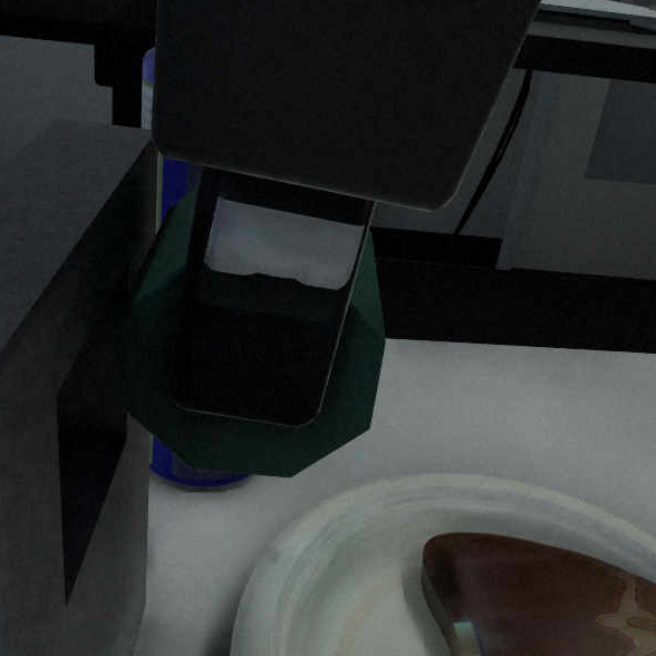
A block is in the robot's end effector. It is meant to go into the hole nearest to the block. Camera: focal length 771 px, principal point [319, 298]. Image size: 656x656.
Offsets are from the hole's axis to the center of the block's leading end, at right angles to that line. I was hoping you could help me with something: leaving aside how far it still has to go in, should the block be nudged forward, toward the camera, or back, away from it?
forward
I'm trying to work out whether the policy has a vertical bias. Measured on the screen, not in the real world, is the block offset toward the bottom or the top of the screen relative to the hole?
Top
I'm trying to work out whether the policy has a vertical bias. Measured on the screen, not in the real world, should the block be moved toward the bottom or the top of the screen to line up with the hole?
Bottom
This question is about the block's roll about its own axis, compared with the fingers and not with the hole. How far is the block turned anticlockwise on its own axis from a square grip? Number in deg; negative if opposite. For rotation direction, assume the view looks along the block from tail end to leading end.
+1
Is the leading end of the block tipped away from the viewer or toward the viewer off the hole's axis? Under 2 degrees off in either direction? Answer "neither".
neither
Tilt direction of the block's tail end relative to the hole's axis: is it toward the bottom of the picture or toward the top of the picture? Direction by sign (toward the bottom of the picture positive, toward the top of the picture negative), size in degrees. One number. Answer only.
-1
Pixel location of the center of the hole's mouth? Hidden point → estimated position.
[99, 422]
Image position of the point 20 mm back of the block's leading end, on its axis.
[264, 309]
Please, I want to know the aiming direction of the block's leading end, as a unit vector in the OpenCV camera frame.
[-0.99, -0.10, -0.05]
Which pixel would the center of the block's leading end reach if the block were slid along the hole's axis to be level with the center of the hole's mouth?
[119, 294]
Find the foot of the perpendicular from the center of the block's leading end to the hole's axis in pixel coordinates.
[126, 425]
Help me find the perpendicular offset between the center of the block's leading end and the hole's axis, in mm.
21
